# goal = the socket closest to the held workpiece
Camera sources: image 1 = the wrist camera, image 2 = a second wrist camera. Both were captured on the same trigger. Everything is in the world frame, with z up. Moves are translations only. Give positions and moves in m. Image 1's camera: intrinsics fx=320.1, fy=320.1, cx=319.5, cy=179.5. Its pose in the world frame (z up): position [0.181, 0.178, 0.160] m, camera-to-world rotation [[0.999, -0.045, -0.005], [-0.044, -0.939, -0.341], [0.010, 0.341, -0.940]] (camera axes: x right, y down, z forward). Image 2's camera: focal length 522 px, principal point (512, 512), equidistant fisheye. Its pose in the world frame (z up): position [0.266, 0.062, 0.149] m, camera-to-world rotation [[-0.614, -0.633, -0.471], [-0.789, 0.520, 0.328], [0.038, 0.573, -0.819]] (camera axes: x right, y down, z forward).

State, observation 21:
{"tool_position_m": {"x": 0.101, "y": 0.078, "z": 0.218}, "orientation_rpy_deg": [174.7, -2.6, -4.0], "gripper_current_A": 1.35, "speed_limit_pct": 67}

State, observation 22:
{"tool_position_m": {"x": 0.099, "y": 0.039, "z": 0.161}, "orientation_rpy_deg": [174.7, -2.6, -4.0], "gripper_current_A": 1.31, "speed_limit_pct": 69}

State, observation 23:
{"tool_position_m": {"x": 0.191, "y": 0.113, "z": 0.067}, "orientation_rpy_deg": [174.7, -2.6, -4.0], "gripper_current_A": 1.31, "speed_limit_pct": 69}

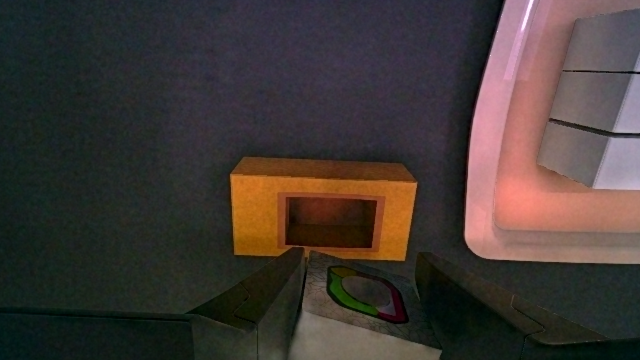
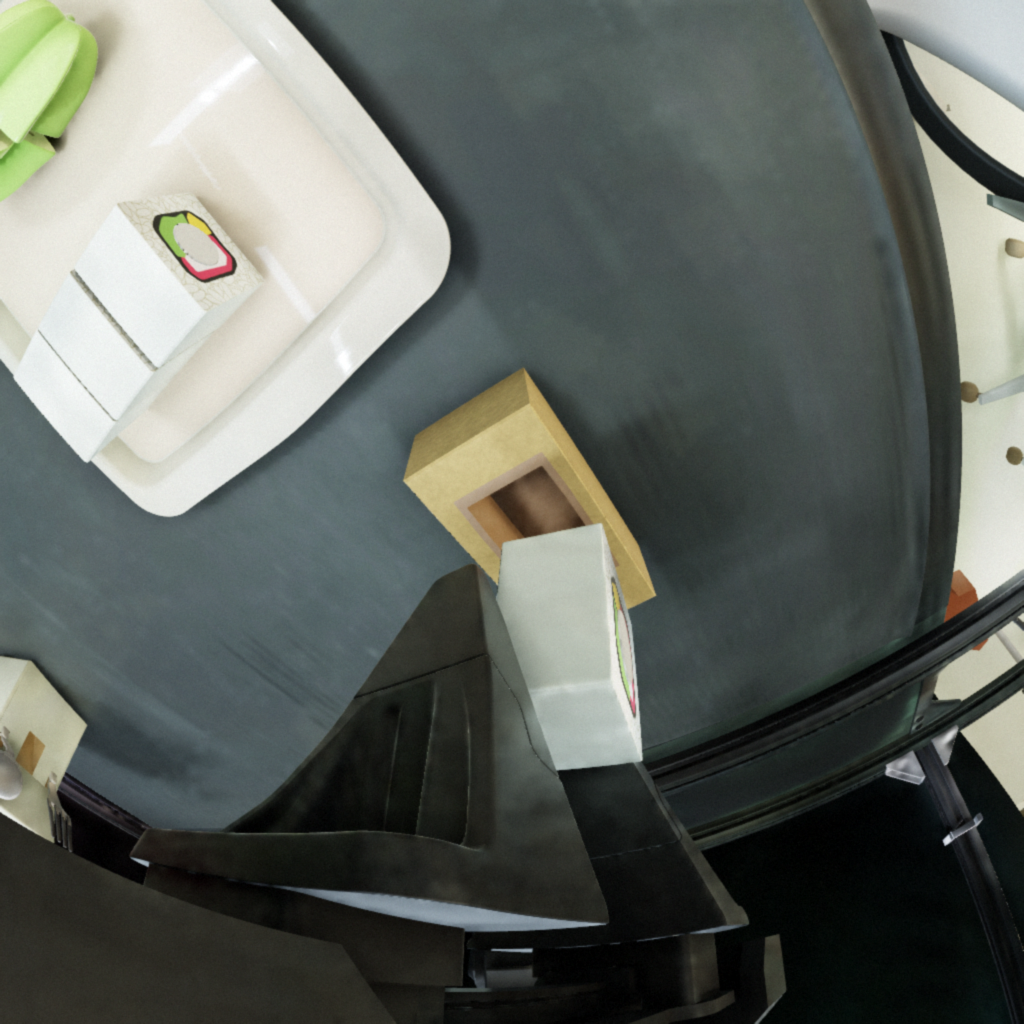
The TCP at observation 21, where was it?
{"x": 0.101, "y": 0.078, "z": 0.218}
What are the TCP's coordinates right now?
{"x": 0.191, "y": 0.113, "z": 0.067}
